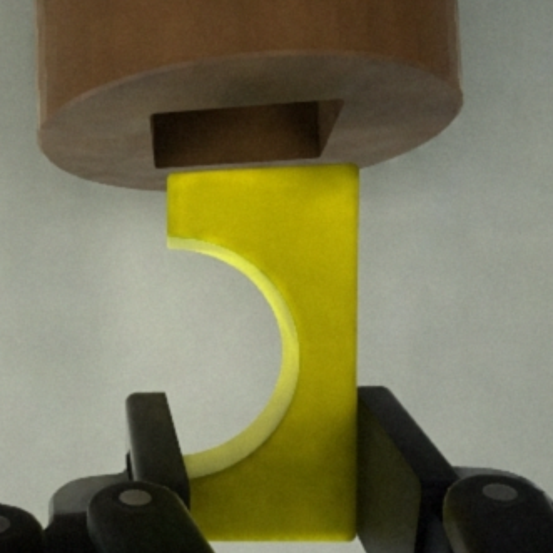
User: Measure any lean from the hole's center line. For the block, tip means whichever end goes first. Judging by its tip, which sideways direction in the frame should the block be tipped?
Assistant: Left

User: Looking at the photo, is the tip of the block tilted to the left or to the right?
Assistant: To the right.

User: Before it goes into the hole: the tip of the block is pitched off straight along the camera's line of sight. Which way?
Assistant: Toward the lens

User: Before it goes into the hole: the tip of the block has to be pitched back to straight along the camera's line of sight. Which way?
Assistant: Away from the lens

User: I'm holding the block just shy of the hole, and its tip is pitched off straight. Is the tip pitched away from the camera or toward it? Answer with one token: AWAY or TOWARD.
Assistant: TOWARD

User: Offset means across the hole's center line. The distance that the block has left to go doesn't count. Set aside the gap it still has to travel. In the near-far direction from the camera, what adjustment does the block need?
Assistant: Move it farther from the camera.

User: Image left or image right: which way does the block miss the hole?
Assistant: Image right

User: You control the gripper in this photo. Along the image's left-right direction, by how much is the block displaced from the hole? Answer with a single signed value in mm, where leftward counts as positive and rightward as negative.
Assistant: -2 mm
